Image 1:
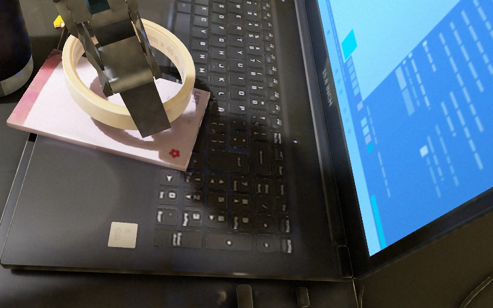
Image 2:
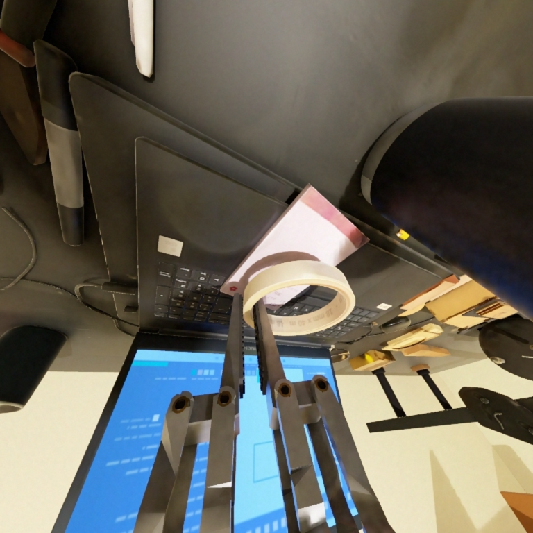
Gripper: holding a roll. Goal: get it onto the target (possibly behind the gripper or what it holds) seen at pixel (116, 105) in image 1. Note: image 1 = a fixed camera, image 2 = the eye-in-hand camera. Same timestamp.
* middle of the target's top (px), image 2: [287, 268]
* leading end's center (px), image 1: [130, 78]
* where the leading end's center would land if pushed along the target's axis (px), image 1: [130, 100]
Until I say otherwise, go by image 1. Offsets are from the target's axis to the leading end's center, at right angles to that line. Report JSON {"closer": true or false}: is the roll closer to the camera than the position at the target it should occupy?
{"closer": false}
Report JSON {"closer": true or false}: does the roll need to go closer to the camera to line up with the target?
{"closer": true}
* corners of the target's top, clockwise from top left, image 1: [53, 47], [211, 91], [187, 169], [3, 121]
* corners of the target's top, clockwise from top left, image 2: [311, 183], [370, 240], [275, 311], [218, 291]
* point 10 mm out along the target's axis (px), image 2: [289, 275]
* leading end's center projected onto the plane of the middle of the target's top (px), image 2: [288, 276]
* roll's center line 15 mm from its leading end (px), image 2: [296, 309]
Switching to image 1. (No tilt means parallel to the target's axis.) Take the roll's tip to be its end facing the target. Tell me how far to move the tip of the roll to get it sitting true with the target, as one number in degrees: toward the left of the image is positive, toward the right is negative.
-2°
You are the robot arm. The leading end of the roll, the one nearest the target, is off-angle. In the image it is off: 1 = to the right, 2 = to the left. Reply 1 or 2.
2
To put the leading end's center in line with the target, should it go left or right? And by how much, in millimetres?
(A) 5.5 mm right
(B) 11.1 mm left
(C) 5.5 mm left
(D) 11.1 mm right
B
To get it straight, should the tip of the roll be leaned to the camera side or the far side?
Lean it 5° to the camera side.
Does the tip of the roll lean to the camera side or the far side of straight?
It leans to the far side, by 5°.
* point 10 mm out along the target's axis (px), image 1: [116, 97]
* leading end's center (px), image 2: [293, 295]
